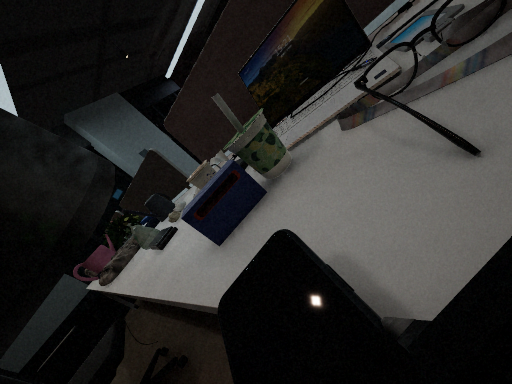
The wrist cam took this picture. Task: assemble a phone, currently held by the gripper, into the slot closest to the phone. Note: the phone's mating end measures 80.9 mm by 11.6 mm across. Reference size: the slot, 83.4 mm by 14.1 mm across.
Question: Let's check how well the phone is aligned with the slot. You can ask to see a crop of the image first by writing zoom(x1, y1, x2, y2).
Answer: zoom(150, 104, 430, 384)
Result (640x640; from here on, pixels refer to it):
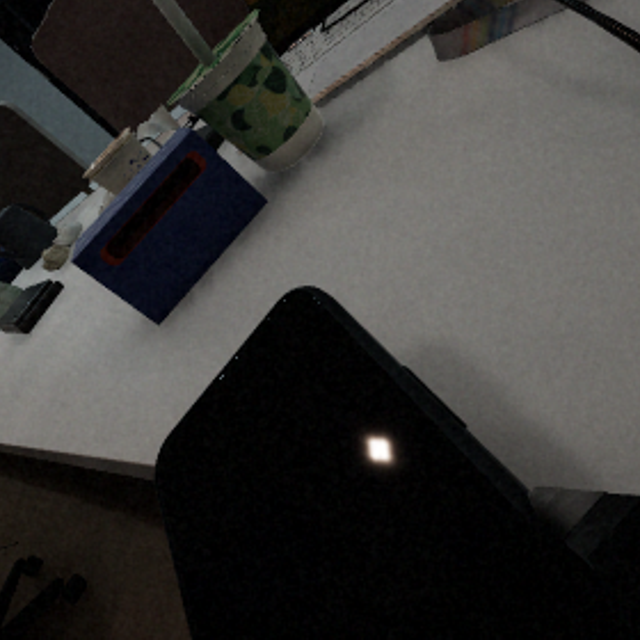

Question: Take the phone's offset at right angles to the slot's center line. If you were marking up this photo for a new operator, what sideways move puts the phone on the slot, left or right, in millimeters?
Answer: Left, 7.5 mm

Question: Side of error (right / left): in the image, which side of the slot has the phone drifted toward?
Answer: Right

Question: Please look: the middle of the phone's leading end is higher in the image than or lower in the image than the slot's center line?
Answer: Lower

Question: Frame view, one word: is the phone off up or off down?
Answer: down

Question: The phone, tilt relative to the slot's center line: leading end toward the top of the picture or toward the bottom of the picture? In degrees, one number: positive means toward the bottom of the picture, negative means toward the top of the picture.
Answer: -12

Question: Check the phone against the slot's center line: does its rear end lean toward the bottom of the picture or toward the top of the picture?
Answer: Down

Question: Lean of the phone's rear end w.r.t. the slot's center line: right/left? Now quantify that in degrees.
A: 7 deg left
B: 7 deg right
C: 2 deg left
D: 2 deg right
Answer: B

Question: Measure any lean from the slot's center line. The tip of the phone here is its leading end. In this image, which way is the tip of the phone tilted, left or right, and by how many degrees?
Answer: Left, 7 degrees

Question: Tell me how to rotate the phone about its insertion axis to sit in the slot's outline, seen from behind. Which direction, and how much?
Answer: Clockwise, 6 degrees

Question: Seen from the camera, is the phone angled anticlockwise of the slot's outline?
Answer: Yes
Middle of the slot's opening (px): [154, 208]
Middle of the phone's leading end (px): [231, 369]
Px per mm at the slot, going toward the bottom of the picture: 1.5
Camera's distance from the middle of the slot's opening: 30.1 cm
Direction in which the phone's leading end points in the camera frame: [-0.39, -0.37, 0.84]
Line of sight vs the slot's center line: 13 deg

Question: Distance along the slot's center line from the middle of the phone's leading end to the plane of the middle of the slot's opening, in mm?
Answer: Unclear from nearly end-on: probably 152 to 183 mm. A side view would help.
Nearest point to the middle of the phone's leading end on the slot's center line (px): [207, 312]
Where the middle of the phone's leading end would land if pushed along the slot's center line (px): [166, 238]
